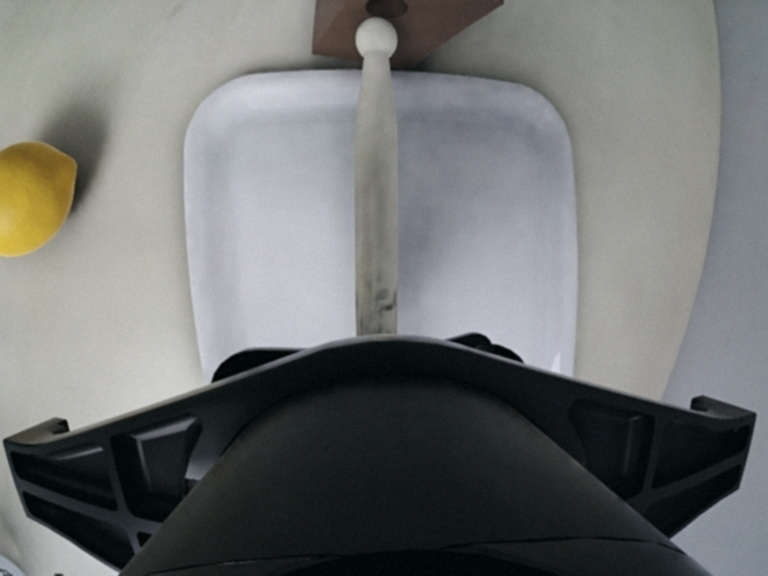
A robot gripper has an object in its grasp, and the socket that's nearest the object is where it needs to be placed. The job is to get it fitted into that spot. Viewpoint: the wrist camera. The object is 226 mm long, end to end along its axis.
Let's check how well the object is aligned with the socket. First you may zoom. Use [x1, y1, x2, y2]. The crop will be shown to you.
[300, 0, 450, 150]
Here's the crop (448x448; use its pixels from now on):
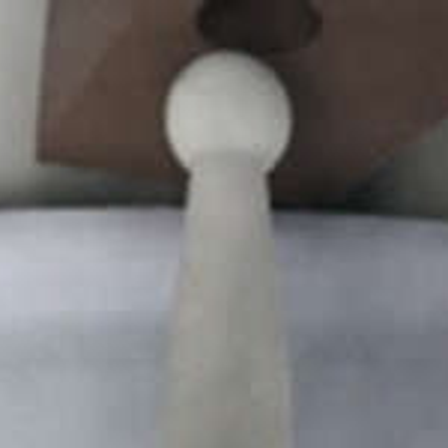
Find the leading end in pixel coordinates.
(228, 58)
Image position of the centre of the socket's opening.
(258, 23)
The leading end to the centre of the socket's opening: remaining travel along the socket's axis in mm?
3.1 mm
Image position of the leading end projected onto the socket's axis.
(258, 41)
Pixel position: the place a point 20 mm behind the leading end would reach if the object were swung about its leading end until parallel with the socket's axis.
(226, 189)
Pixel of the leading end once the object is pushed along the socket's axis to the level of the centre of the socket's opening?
(229, 40)
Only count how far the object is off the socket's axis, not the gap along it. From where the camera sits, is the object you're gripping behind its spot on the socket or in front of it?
Behind
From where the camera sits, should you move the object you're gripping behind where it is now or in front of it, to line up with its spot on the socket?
In front
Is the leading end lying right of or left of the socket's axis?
left
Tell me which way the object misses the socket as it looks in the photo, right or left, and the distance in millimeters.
Left, 3.7 millimeters
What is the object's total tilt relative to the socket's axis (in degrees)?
0.6
